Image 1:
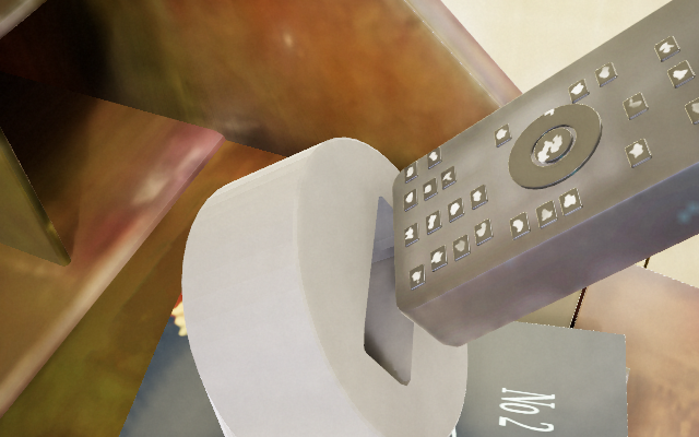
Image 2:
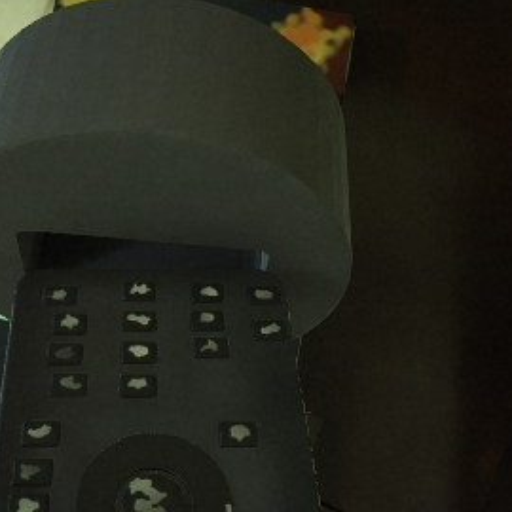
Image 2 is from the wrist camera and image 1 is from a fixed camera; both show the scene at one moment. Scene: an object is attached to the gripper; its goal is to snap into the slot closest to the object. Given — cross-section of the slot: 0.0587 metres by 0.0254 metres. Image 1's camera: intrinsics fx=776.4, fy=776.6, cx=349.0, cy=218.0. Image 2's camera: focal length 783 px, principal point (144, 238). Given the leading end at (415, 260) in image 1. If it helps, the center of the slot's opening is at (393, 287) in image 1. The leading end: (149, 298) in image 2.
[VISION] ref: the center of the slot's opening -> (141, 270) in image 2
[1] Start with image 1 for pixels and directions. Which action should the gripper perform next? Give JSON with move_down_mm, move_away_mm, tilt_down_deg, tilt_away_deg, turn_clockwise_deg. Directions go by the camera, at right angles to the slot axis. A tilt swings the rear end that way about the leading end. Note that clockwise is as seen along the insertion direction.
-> {"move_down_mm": 5.7, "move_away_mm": 1.6, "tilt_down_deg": 10, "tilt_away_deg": 1, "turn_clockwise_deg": 0}
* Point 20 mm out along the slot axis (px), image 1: (451, 269)
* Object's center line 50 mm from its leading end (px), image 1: (563, 179)
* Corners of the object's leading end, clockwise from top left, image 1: (390, 179), (433, 218), (444, 351), (394, 312)
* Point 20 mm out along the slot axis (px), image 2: (131, 344)
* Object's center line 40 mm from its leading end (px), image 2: (151, 461)
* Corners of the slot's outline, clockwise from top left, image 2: (14, 229), (270, 251), (257, 308), (28, 287)
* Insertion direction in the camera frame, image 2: [0.11, -0.81, 0.58]
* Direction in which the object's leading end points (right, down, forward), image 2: [-0.01, -0.73, 0.68]
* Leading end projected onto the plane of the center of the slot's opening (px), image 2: (154, 260)
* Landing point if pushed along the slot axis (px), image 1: (385, 270)
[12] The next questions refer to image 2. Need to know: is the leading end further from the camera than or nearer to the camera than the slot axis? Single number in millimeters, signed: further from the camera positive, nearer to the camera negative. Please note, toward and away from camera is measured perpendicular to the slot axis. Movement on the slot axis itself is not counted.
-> -5.3
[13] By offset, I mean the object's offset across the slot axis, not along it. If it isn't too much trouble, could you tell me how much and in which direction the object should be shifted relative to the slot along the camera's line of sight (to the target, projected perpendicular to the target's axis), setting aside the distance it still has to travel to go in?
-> 5.3 mm away from the camera
